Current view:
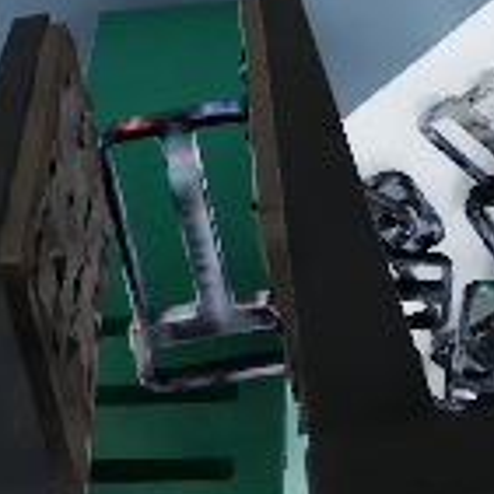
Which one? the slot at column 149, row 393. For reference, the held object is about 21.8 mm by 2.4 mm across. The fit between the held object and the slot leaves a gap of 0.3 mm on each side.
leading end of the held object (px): (232, 376)
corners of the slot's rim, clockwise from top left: (64, 386), (238, 380), (237, 401), (61, 406)
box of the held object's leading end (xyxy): [146, 354, 320, 398]
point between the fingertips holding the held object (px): (174, 99)
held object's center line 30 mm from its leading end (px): (181, 158)
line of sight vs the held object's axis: 52°
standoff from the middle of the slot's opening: 5 mm
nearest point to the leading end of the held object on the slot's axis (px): (141, 366)
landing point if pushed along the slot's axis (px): (239, 404)
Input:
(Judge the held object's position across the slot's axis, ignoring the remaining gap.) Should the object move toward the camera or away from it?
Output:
away
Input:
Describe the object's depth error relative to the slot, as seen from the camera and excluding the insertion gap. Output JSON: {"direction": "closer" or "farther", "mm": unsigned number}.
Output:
{"direction": "closer", "mm": 5}
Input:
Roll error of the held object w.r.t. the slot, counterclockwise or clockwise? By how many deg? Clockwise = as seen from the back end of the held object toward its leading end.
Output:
counterclockwise, 9°
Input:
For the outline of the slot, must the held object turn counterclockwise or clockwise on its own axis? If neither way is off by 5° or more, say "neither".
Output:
clockwise
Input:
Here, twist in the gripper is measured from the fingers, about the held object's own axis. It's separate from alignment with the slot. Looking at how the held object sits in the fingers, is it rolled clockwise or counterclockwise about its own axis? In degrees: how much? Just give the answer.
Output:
counterclockwise, 2°
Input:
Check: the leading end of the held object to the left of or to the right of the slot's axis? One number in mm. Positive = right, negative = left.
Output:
10
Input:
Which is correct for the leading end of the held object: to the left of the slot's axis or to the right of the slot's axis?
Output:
right
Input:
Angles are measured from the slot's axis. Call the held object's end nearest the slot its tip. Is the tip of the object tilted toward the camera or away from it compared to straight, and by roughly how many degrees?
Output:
Toward the camera, 13°
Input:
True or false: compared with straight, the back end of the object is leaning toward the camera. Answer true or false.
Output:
false
